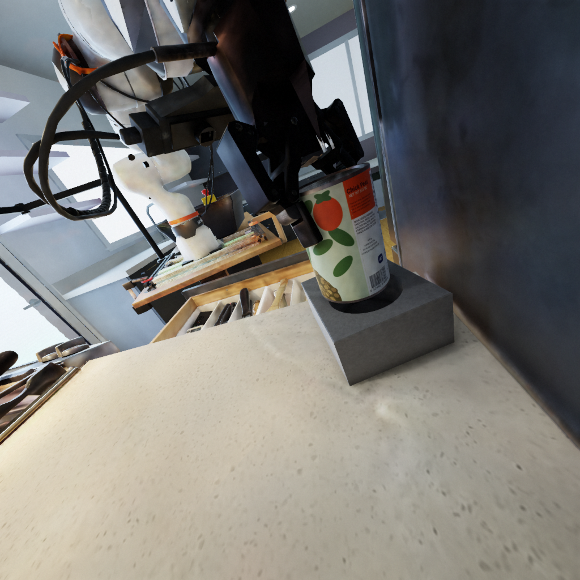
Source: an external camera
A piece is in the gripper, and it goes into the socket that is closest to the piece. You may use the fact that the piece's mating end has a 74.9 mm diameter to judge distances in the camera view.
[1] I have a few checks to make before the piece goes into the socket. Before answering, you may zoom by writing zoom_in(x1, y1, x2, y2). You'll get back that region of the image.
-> zoom_in(260, 150, 460, 350)
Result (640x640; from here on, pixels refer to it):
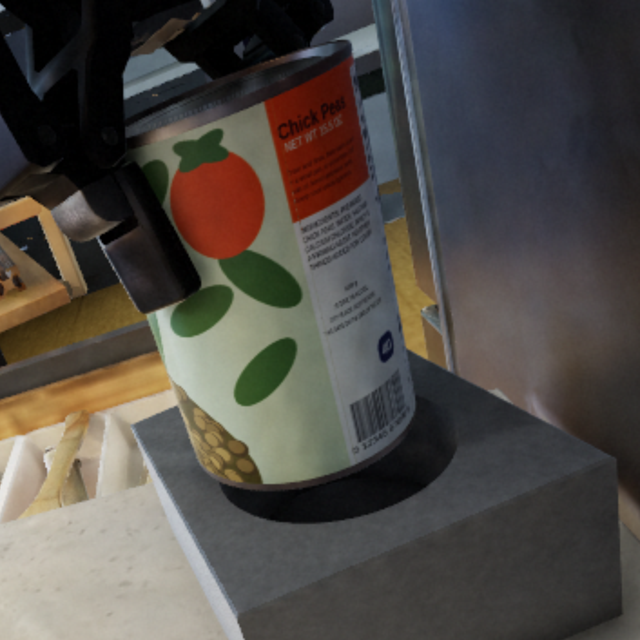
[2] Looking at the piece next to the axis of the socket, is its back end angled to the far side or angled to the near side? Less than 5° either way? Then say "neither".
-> neither
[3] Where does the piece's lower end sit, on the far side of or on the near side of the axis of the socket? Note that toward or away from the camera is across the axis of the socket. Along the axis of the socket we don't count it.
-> Far side
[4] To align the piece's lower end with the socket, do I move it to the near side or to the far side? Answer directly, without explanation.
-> Near side
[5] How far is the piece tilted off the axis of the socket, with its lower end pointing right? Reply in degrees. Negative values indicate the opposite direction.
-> -0.1
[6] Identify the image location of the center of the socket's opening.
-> [330, 449]
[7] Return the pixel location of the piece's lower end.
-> [300, 426]
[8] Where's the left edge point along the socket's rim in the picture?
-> [218, 476]
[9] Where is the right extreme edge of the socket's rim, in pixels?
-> [453, 420]
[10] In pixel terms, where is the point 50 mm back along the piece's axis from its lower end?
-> [265, 295]
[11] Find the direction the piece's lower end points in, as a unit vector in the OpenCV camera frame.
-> [0.35, 0.82, 0.45]
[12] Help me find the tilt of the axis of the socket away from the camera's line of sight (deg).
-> 57.5°
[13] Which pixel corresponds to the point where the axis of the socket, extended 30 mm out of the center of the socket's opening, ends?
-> [310, 370]
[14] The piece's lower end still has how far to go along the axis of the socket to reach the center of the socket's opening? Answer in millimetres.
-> 3 mm
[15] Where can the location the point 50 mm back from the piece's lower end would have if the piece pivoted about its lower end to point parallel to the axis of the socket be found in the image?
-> [264, 295]
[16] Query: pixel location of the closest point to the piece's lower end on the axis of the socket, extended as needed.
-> [328, 442]
